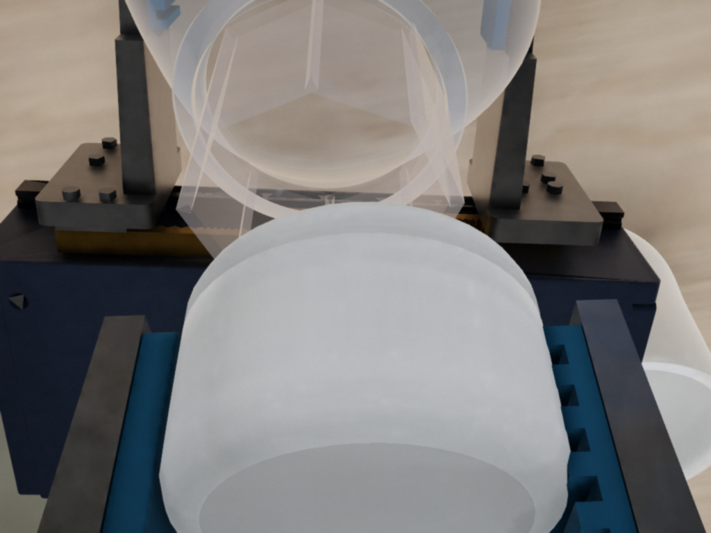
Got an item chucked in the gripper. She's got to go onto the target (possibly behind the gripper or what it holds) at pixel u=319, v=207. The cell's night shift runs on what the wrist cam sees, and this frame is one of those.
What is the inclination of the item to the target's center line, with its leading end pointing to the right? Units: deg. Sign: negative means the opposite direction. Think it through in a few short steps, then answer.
Leading end at (361, 311)
20 mm back along its center line: (366, 506)
If it were straight, that would be at (363, 496)
The difference has a component of 4.4 px to the right
At about 12.65 px/mm, that's 4.4 / 12.65 = 0.3 mm
Its tail end leans asin(0.3 / 20) = 1° that way, so its leading end points to the left
So: -1
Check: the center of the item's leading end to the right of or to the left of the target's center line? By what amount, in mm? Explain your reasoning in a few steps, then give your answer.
Leading end at (361, 311), target at (319, 207)
Gap along the axis ≈ 6.3 mm
Pushed straight on, it lands at (361, 267)
Its miss has a component of 42.8 px to the right
Scale that way ≈ 10.05 px/mm
Offset = 42.8 / 10.05 = 4.3 mm
So: Right, 4.3 mm
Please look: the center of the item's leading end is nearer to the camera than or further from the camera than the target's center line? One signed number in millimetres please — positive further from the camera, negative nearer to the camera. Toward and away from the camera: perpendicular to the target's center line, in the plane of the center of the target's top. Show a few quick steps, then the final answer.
Leading end at (361, 311), target at (319, 207)
Gap along the axis ≈ 6.3 mm
Pushed straight on, it lands at (361, 267)
Its miss has a component of 59.5 px further from the camera
Scale that way ≈ 7.6 px/mm
Offset = 59.5 / 7.6 = 7.8 mm
So: +7.8
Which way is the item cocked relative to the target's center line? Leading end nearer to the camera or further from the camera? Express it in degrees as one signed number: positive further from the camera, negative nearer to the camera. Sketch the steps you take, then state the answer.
Leading end at (361, 311)
20 mm back along its center line: (366, 506)
If it were straight, that would be at (363, 496)
The difference has a component of 10.5 px further from the camera
At about 6.69 px/mm, that's 10.5 / 6.69 = 1.6 mm
Its tail end leans asin(1.6 / 20) = 5° that way, so its leading end points nearer to the camera
So: -5
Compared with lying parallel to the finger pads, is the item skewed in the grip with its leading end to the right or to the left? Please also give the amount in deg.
0°
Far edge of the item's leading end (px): (356, 401)
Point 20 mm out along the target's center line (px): (310, 368)
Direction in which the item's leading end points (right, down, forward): [-0.02, -0.74, 0.68]
